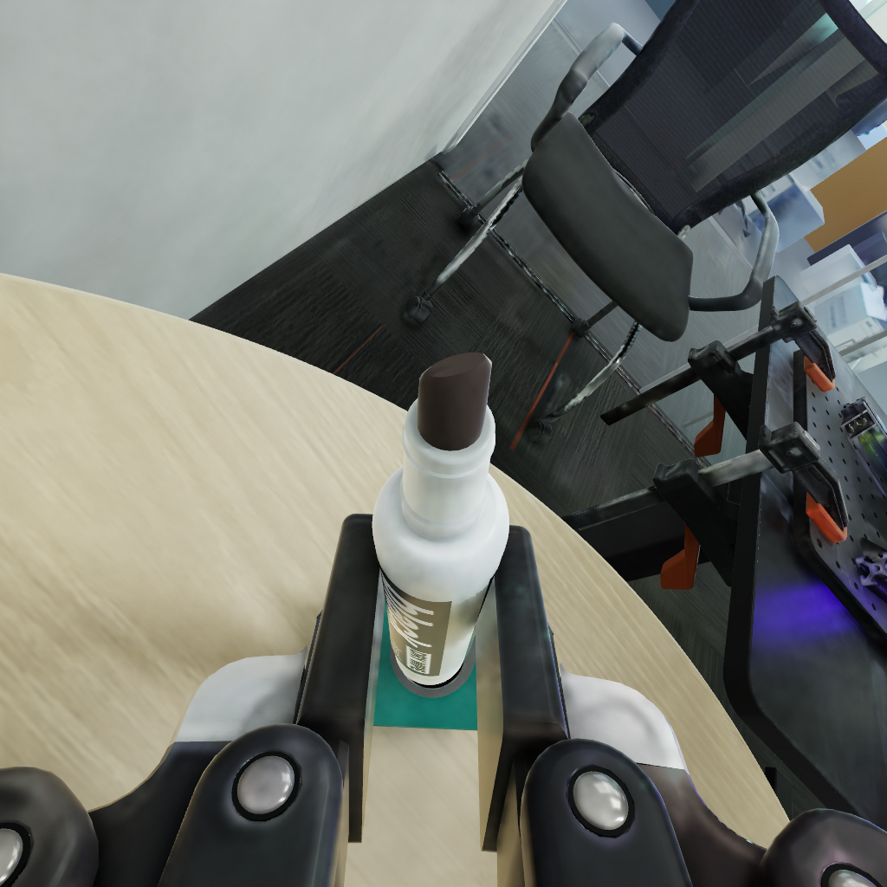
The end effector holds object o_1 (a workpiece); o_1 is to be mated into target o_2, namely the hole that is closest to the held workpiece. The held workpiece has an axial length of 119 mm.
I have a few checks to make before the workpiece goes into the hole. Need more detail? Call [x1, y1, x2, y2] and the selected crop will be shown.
[350, 580, 540, 770]
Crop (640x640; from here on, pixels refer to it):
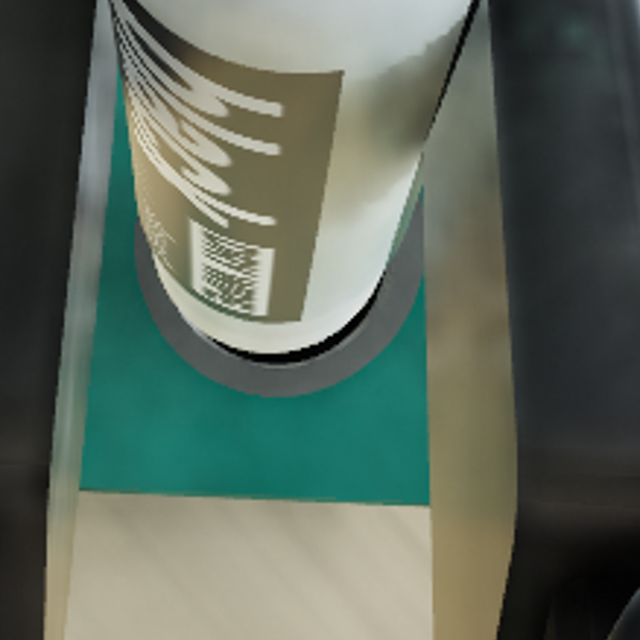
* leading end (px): x=270, y=225
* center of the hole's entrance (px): x=280, y=237
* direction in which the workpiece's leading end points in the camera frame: [-0.04, 0.50, 0.86]
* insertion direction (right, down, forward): [-0.02, 0.39, 0.92]
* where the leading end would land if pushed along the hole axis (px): x=270, y=235

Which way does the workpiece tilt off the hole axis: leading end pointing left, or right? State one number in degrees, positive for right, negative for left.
-1

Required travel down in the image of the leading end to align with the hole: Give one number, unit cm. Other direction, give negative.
0.02

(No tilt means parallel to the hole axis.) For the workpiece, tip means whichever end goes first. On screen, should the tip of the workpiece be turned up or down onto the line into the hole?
up

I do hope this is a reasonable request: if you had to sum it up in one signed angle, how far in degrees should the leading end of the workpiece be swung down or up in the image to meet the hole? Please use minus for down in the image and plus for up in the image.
+7°
